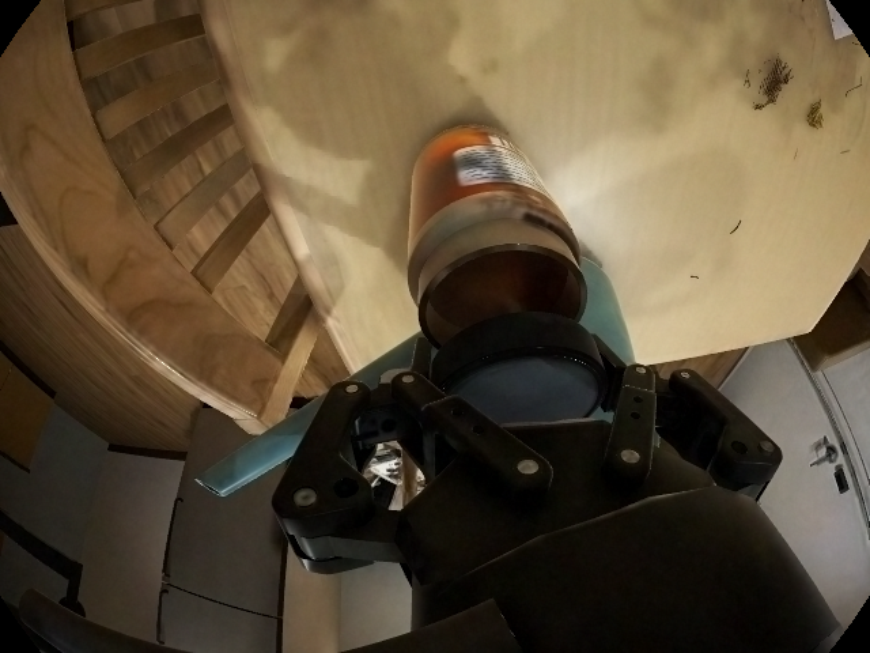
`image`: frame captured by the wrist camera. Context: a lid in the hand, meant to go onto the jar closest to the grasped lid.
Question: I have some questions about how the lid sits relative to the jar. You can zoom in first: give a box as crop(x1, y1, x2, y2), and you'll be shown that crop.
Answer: crop(360, 170, 680, 490)
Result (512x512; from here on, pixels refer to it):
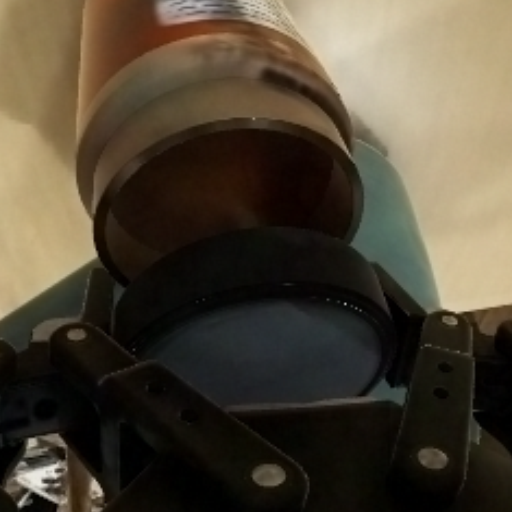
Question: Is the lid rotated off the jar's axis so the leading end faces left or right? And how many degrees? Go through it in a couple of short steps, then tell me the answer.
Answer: Leading end at x=248, y=327
10 mm back along its center line: x=253, y=358
If it were straight, that would be at x=254, y=359
The difference has a component of 0.3 px left
At about 3.84 px/mm, that's 0.3 / 3.84 = 0.1 mm
Its tail end leans asin(0.1 / 10) = 1° that way, so its leading end points right
So: Right, 1°
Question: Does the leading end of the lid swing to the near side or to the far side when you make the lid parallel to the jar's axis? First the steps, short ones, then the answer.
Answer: Leading end at x=248, y=327
10 mm back along its center line: x=253, y=358
If it were straight, that would be at x=254, y=359
The difference has a component of 1.3 px to the near side
At about 1.86 px/mm, that's 1.3 / 1.86 = 0.7 mm
Its tail end leans asin(0.7 / 10) = 4° that way, so its leading end points to the far side
So: Near side
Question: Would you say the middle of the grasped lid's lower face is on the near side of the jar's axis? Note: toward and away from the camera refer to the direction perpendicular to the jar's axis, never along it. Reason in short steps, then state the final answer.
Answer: Leading end at x=248, y=327, jar at x=232, y=231
Gap along the axis ≈ 8.3 mm
Pushed straight on, it lands at x=243, y=302
Its miss has a component of 71.4 px to the far side
Scale that way ≈ 2.39 px/mm
Offset = 71.4 / 2.39 = 29.9 mm
So: No
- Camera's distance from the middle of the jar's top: 13.5 cm
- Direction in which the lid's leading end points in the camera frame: [0.00, -0.70, 0.71]
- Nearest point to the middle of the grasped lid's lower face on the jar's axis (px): x=238, y=258
